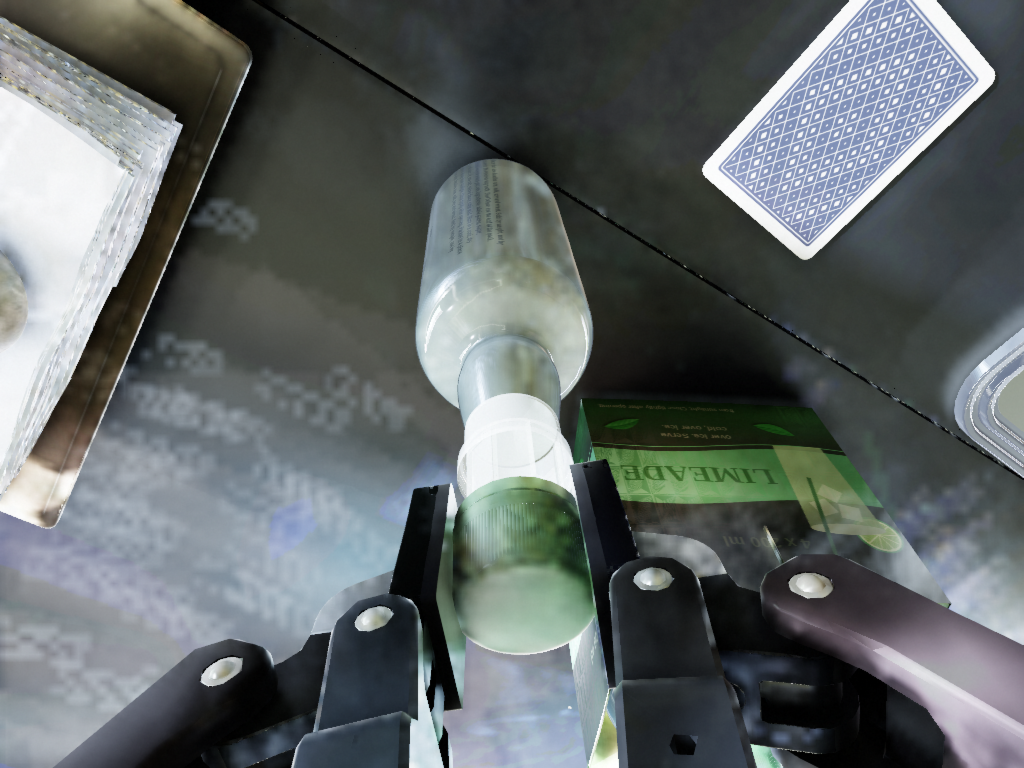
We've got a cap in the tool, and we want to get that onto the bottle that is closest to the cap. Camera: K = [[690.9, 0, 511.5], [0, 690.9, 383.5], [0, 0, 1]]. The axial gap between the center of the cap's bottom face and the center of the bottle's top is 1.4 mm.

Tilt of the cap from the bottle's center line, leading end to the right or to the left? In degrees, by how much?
Right, 0.4 deg
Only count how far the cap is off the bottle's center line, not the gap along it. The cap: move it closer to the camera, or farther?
Closer
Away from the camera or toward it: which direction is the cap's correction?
Toward the camera.
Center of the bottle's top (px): [519, 513]
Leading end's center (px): [519, 525]
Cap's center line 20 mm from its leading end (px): [525, 610]
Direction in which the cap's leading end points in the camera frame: [-0.04, -0.54, 0.84]
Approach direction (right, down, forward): [-0.05, -0.56, 0.83]
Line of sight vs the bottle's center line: 44.5 deg
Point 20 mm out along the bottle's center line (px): [526, 598]
